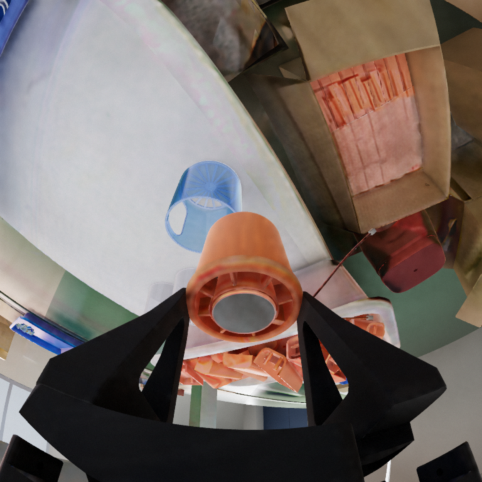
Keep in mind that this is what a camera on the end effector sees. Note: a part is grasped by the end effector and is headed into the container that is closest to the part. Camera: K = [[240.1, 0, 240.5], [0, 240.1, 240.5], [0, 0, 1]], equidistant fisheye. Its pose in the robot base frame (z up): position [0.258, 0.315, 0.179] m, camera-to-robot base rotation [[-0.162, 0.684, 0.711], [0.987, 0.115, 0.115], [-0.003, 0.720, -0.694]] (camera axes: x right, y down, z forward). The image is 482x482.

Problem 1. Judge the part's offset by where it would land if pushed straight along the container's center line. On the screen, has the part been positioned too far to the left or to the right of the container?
It has been positioned too far to the right.
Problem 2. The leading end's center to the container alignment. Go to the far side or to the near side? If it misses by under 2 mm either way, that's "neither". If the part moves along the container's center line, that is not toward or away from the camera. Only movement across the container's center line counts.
Far side
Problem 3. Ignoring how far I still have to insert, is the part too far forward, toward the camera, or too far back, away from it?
It's too far forward.
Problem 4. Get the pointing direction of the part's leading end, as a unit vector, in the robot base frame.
[0.24, 0.04, -0.97]
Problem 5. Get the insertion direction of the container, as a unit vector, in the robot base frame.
[0.00, 0.00, -1.00]
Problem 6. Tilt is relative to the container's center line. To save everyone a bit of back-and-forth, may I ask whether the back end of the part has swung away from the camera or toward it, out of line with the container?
Toward
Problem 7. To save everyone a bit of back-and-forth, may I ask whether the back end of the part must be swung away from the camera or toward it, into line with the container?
Away
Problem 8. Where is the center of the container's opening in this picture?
(202, 228)
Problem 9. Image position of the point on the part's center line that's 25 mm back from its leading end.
(243, 269)
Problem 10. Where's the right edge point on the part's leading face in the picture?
(280, 248)
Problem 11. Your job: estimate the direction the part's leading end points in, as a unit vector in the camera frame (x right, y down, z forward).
[0.00, -0.53, 0.85]
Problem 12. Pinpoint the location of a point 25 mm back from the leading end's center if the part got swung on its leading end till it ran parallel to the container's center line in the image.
(243, 276)
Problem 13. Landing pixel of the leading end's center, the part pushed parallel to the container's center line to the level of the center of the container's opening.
(243, 227)
